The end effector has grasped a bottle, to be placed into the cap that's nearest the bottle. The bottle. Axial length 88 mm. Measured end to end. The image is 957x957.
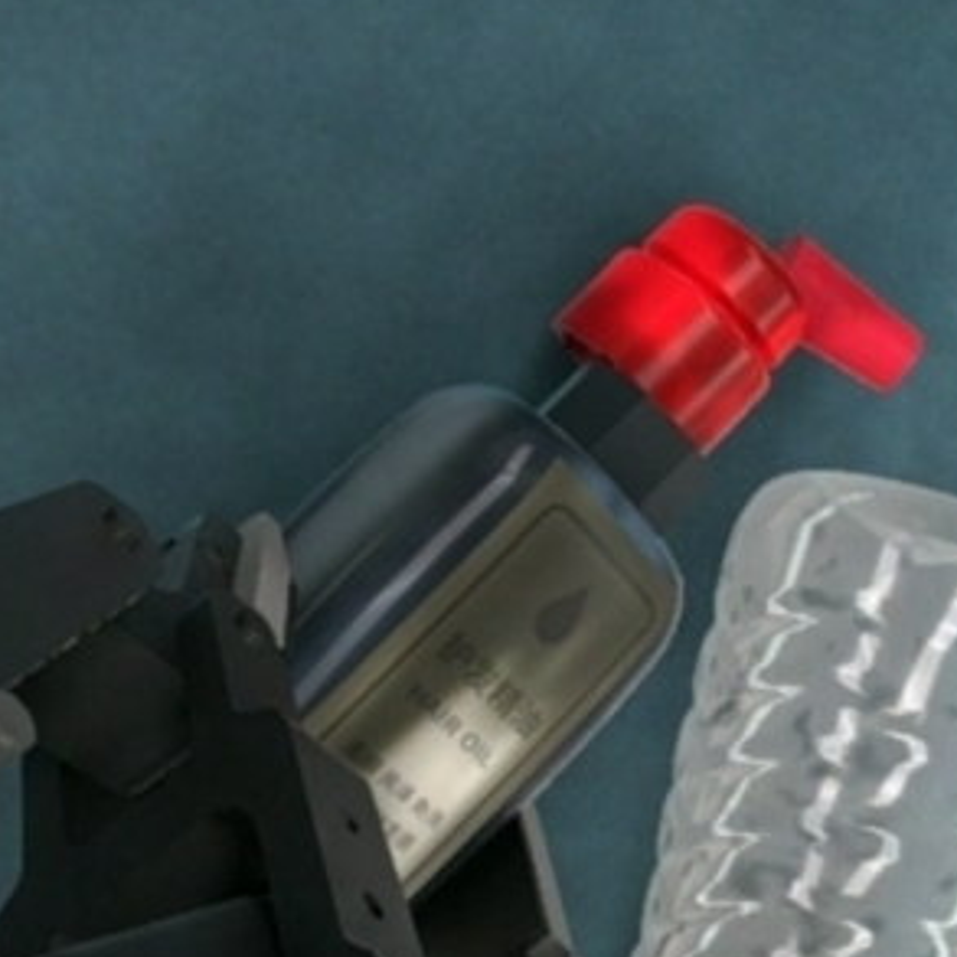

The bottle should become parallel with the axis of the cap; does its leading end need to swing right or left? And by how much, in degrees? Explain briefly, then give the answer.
Leading end at (650, 420)
50 mm back along its center line: (401, 672)
If it were straight, that would be at (406, 673)
The difference has a component of 4.6 px left
At about 7.17 px/mm, that's 4.6 / 7.17 = 0.6 mm
Its tail end leans asin(0.6 / 50) = 1° that way, so its leading end points right
Answer: 1° left
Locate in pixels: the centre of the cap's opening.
(624, 392)
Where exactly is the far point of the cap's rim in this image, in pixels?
(617, 401)
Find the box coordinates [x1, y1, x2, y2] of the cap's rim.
[560, 329, 689, 454]
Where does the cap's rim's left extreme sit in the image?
(560, 331)
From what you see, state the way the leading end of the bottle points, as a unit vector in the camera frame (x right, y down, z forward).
[0.70, -0.69, 0.20]
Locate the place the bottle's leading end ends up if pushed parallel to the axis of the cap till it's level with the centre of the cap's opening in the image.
(659, 410)
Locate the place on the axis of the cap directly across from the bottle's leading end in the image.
(615, 401)
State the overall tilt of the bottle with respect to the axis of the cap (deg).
4
